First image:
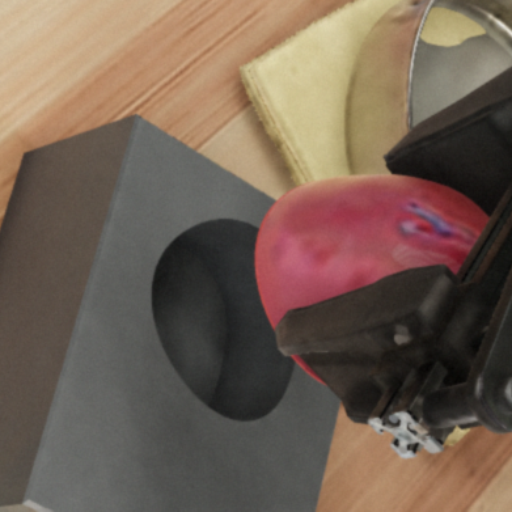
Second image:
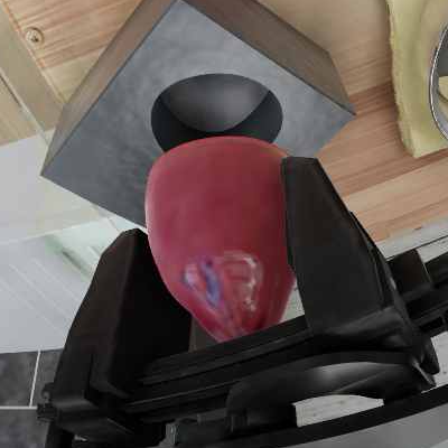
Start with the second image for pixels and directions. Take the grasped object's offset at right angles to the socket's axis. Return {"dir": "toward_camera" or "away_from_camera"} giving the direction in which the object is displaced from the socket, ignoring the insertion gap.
{"dir": "toward_camera"}
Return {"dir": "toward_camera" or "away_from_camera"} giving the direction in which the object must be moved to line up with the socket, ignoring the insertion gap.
{"dir": "away_from_camera"}
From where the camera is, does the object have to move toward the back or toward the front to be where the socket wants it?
back
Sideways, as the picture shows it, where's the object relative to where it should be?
Too far right
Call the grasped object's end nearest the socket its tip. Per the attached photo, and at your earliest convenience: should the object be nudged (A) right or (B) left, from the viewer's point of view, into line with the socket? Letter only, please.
B
